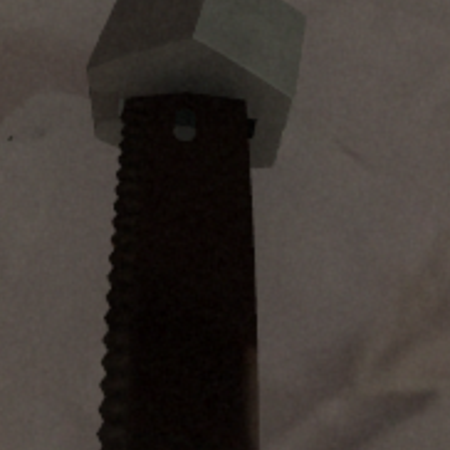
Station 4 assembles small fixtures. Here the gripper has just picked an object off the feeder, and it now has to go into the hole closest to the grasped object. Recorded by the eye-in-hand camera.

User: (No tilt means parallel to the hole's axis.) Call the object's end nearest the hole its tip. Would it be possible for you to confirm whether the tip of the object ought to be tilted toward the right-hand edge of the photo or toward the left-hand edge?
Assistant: It ought to be tilted toward the right-hand edge.
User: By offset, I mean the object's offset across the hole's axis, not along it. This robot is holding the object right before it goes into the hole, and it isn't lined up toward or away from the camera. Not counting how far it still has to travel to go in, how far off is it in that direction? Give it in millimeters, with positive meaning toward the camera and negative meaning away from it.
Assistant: +9.3 mm
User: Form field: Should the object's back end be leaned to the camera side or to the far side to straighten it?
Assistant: The back end should be leaned 5° to the far side.
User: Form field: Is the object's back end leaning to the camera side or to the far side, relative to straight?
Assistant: The back end leans 5° to the camera side.
